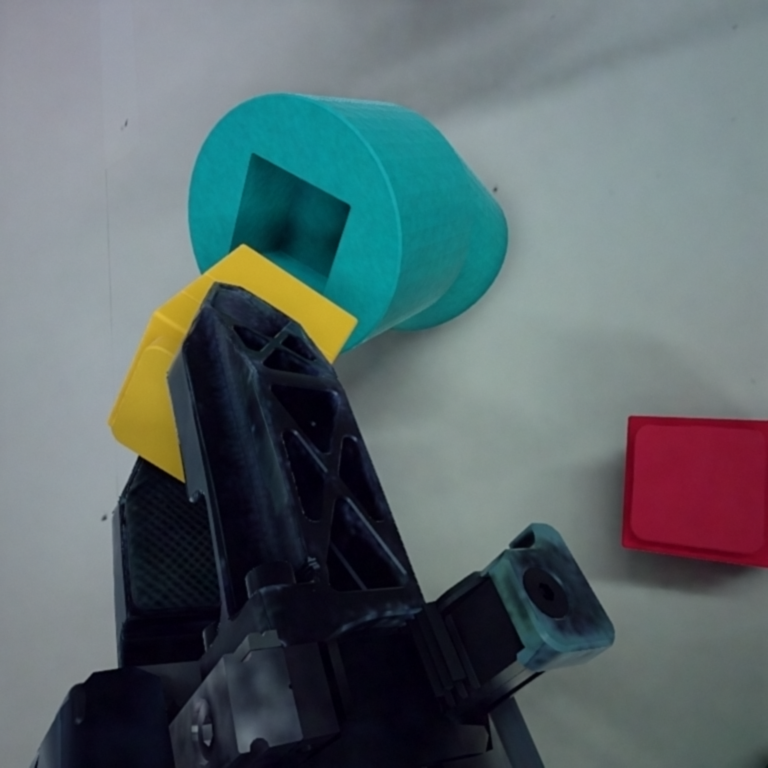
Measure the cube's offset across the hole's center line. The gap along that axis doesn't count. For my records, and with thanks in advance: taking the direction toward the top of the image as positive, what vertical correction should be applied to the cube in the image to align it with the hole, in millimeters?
+22 mm

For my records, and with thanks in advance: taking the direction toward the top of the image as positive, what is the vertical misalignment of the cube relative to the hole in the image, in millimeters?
-22 mm

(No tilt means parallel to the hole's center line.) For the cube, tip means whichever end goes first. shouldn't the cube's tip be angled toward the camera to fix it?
yes

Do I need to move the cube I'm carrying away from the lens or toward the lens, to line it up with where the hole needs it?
I need to move it away from the lens.

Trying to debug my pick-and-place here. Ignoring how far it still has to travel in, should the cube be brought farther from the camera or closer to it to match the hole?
Farther

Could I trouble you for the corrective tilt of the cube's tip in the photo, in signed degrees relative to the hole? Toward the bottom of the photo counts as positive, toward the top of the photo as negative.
+13°

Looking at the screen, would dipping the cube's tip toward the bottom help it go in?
Yes

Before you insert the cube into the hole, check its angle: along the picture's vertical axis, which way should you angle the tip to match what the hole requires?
Down

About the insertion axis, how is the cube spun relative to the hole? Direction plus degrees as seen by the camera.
CW 13°

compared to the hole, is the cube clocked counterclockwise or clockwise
clockwise
